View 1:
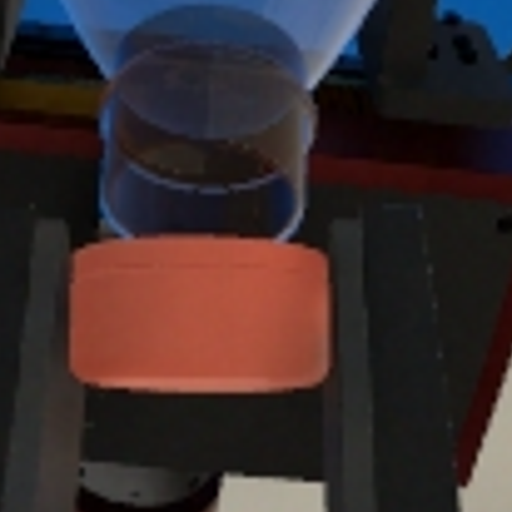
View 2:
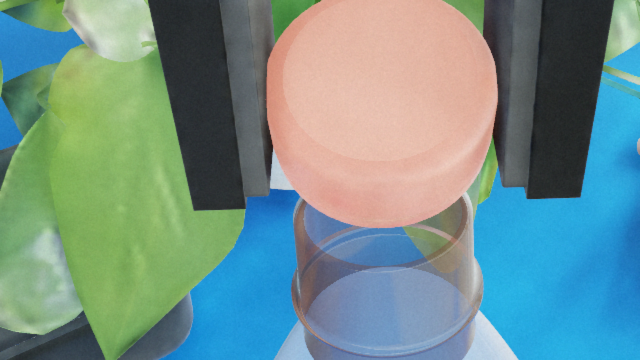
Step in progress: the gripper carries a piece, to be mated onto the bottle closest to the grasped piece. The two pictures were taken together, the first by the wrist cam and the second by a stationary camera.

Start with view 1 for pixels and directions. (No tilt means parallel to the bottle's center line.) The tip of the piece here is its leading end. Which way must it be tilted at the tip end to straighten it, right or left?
right
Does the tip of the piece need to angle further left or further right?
Further right
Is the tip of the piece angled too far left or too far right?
Too far left
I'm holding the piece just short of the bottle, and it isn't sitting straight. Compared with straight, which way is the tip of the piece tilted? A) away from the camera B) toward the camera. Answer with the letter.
B
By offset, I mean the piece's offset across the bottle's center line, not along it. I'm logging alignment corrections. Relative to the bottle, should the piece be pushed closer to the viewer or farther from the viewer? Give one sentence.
It should be pushed farther from the viewer.
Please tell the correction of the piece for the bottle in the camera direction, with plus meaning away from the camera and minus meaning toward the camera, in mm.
+4.3 mm
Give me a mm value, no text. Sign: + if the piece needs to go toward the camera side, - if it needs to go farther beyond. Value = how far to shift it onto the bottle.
-4.3
